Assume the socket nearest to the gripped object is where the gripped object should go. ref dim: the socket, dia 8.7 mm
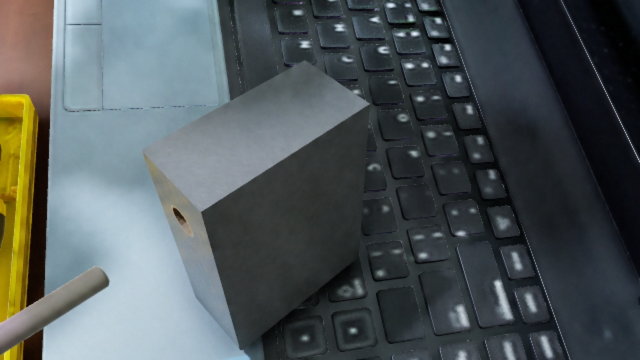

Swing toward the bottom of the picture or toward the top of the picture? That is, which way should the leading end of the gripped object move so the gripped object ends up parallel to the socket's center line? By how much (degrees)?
Up, 1°

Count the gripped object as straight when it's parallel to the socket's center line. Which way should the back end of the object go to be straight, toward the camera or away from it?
Away from the camera, by 5°.

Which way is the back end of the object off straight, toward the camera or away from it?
Toward the camera, by 5°.

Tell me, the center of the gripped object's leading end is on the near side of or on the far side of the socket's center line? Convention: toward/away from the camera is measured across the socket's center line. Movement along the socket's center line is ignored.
Far side
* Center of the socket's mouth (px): (182, 221)
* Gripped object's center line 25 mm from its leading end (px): (10, 332)
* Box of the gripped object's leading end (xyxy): [98, 263, 112, 284]
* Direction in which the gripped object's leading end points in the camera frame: [0.71, -0.48, 0.51]
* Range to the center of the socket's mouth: 15.2 cm
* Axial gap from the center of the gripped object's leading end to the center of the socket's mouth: 22.8 mm
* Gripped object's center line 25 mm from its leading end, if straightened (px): (12, 333)
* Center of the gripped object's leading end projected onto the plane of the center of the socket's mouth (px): (178, 227)
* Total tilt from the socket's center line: 5°
